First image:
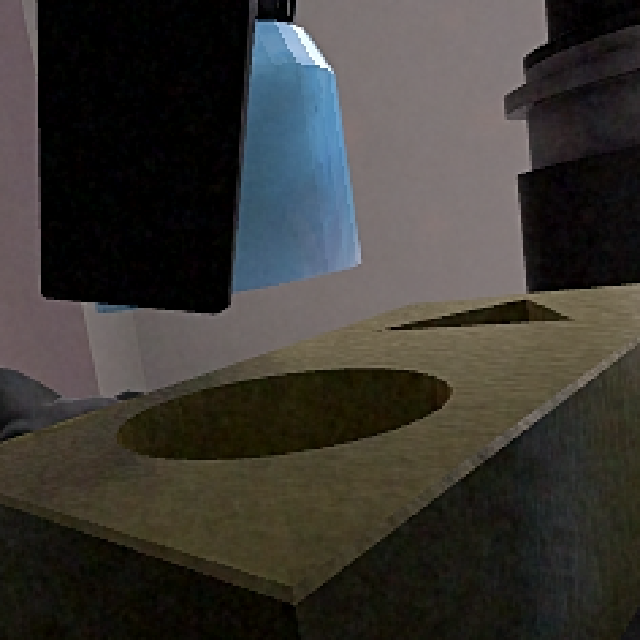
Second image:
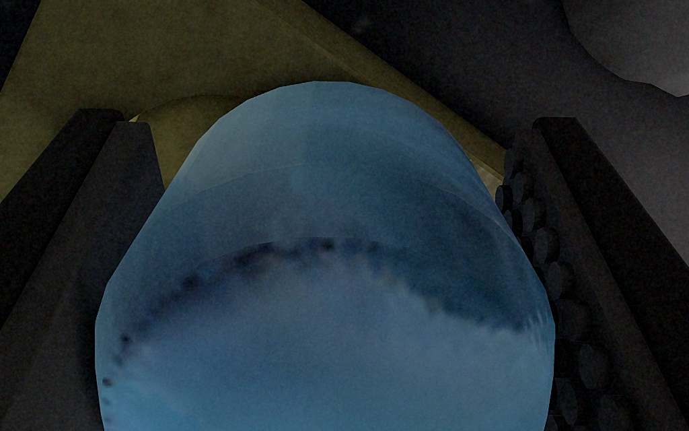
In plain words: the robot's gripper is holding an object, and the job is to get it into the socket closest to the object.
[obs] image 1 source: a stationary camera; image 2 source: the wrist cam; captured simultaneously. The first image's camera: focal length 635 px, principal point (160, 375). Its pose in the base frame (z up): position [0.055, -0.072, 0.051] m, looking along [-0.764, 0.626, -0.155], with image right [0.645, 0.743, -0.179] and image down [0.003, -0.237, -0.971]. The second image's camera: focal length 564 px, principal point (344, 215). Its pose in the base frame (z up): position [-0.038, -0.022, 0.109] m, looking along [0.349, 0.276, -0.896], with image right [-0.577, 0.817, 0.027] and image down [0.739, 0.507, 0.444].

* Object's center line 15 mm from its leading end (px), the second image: (327, 310)
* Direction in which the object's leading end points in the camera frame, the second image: [-0.02, -0.44, 0.90]

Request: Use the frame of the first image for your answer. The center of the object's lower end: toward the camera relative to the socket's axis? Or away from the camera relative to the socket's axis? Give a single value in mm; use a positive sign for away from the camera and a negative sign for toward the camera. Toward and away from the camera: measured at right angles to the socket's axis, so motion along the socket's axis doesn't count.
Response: +16.1
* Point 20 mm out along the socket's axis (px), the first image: (249, 244)
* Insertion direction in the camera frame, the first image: [0.18, 0.97, 0.16]

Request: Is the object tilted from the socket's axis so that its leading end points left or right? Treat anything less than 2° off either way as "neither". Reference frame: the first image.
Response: neither
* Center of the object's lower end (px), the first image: (225, 286)
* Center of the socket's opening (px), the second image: (226, 227)
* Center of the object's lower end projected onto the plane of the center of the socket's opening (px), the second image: (328, 189)
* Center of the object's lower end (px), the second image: (329, 238)
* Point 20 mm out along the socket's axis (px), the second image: (199, 304)
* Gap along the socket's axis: 15.0 mm
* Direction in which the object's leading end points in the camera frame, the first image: [0.19, 0.97, 0.16]

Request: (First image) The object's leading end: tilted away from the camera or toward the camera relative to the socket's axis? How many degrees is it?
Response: Away, 1°
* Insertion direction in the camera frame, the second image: [-0.03, -0.44, 0.90]
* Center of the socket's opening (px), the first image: (274, 405)
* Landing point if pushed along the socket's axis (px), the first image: (241, 385)

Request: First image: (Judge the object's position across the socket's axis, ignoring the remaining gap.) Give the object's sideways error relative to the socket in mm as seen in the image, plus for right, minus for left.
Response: -4.0 mm

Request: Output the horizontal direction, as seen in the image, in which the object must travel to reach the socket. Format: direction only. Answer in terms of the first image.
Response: right
